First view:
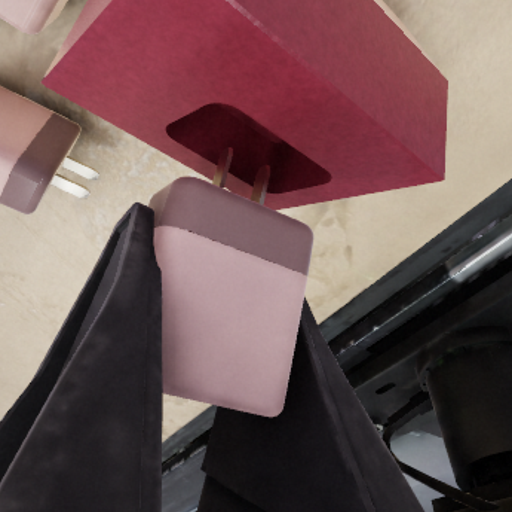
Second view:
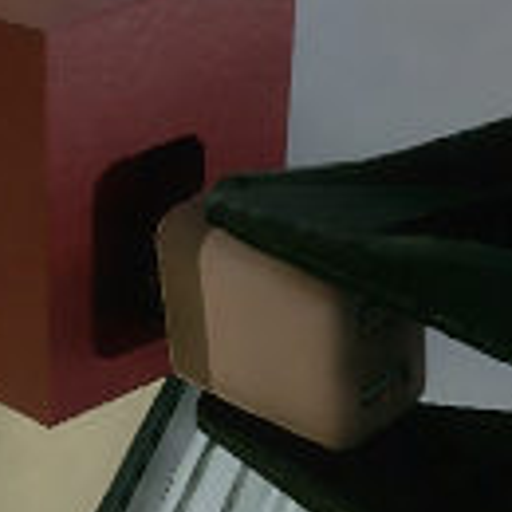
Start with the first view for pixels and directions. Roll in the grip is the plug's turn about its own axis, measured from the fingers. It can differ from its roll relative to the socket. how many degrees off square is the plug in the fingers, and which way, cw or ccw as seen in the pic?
10° ccw

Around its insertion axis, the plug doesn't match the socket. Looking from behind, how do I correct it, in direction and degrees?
Clockwise by 11°
